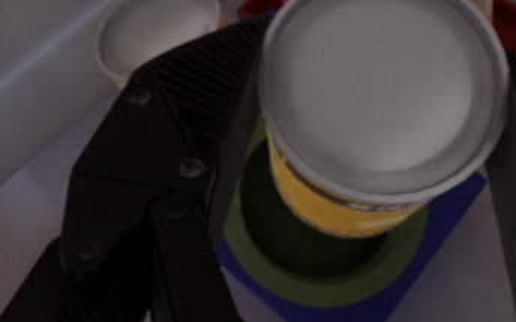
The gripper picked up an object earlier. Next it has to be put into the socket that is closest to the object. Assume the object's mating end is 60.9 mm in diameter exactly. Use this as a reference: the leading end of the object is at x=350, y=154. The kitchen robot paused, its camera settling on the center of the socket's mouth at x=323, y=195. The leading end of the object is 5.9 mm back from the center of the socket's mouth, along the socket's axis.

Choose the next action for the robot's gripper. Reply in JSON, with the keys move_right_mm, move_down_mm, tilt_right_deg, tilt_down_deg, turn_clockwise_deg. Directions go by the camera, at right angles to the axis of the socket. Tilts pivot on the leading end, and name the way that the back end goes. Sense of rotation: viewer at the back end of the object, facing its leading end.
{"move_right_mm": -10.0, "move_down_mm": 15.2, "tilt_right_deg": 3, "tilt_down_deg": 9, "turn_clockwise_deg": 0}
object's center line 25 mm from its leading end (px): x=356, y=139
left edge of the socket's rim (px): x=238, y=195
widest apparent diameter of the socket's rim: 175 px
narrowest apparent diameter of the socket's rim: 169 px
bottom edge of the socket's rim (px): x=324, y=285
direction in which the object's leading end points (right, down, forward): [0.02, 0.36, 0.93]
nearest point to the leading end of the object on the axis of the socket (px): x=325, y=196
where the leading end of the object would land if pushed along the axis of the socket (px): x=348, y=155
